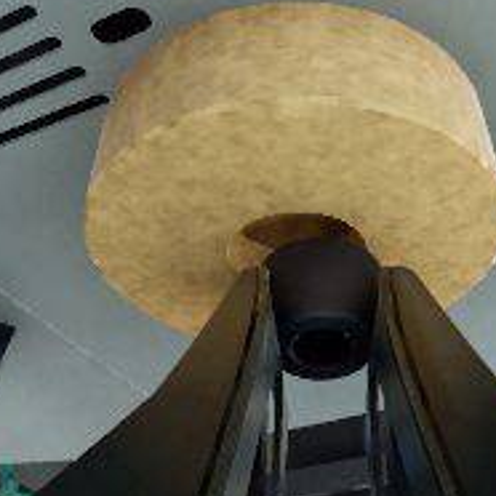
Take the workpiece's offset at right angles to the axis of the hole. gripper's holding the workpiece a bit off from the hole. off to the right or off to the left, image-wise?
to the right
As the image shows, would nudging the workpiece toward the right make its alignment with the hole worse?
Yes
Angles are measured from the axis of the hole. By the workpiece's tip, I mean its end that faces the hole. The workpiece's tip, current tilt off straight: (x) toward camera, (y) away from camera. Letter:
y
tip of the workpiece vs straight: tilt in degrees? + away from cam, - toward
+13°
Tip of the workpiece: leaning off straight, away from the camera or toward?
Away
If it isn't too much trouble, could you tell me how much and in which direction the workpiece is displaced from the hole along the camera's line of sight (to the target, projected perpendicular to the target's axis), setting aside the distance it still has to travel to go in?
3 mm away from the camera
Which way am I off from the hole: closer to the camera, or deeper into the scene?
Deeper into the scene.
